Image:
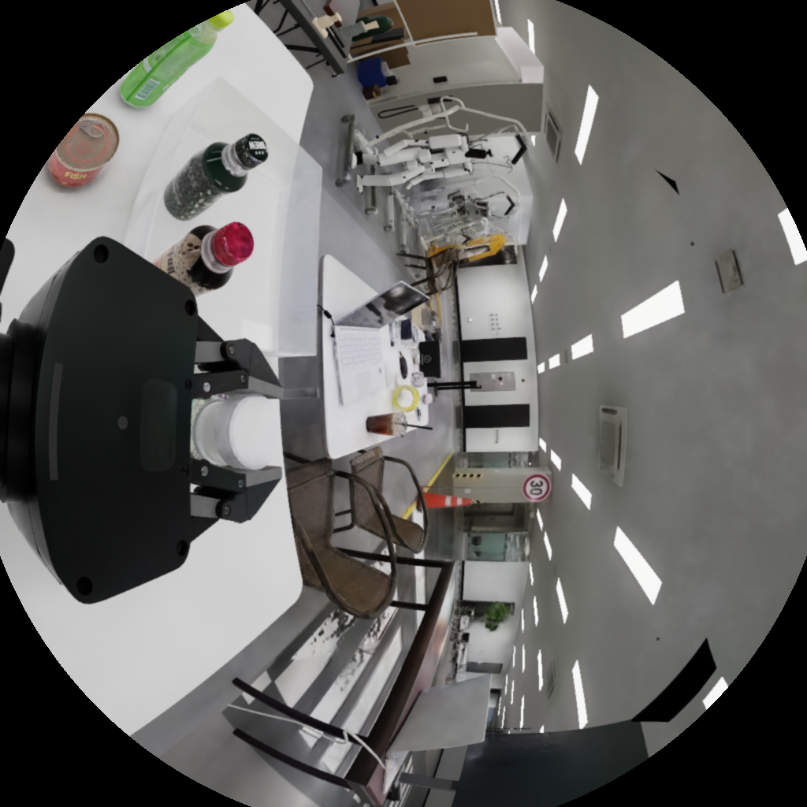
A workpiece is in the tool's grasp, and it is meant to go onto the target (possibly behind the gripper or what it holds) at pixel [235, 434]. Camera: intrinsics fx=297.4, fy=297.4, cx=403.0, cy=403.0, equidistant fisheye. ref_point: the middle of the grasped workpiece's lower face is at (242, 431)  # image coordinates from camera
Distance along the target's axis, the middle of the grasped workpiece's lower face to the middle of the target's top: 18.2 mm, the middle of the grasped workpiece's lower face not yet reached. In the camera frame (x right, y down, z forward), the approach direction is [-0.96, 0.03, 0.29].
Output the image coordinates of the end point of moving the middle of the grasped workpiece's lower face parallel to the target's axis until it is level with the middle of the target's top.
(221, 430)
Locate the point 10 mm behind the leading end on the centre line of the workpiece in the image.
(255, 431)
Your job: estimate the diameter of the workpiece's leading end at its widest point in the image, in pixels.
75 px
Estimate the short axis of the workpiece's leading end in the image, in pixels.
53 px
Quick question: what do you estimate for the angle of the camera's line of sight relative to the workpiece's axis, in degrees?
43 degrees
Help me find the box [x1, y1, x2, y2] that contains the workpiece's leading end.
[213, 394, 266, 468]
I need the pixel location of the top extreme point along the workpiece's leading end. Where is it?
(243, 394)
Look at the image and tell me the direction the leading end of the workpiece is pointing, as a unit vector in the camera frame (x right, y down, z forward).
[-0.96, 0.03, 0.28]
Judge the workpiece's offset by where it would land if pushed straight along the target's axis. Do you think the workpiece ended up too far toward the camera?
Yes
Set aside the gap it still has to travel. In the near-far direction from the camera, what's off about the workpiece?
It's too near the camera.
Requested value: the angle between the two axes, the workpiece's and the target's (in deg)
1 degree
